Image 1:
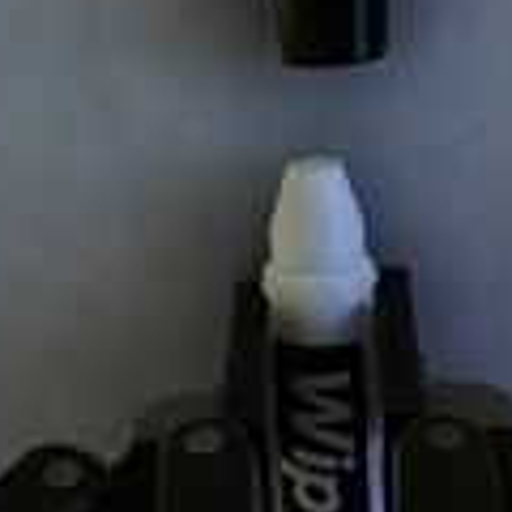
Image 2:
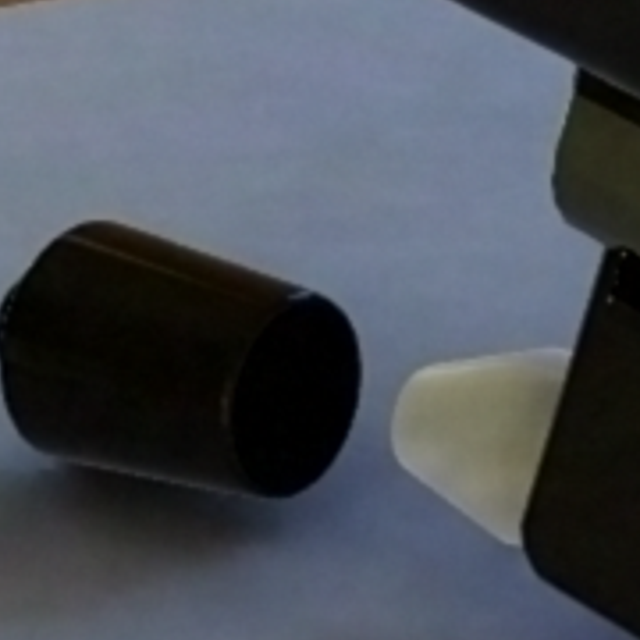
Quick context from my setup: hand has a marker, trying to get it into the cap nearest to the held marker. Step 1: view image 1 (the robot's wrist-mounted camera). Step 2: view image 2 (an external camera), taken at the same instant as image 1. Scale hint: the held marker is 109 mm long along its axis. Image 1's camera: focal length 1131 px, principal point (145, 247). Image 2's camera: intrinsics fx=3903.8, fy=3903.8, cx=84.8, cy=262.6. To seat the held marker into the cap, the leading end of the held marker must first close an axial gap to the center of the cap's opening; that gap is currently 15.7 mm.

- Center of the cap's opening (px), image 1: (333, 58)
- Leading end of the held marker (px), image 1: (313, 164)
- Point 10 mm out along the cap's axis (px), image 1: (336, 123)
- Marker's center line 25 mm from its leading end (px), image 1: (321, 315)
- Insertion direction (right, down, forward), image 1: [-0.10, -0.95, -0.31]
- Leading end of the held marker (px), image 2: (426, 418)
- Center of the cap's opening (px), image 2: (295, 397)
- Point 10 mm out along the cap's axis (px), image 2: (396, 425)
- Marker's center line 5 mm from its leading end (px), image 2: (480, 432)
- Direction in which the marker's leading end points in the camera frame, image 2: [-0.72, -0.17, 0.67]
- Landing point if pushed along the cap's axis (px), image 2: (264, 374)
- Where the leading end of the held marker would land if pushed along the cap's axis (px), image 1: (307, 63)
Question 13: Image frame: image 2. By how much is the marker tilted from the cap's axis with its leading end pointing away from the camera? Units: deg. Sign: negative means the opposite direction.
1
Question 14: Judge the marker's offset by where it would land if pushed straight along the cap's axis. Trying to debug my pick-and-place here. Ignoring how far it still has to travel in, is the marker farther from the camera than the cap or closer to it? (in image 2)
Closer
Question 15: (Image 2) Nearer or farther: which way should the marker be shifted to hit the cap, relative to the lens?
Farther
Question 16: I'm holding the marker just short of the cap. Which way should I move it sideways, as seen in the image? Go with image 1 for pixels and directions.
Right.
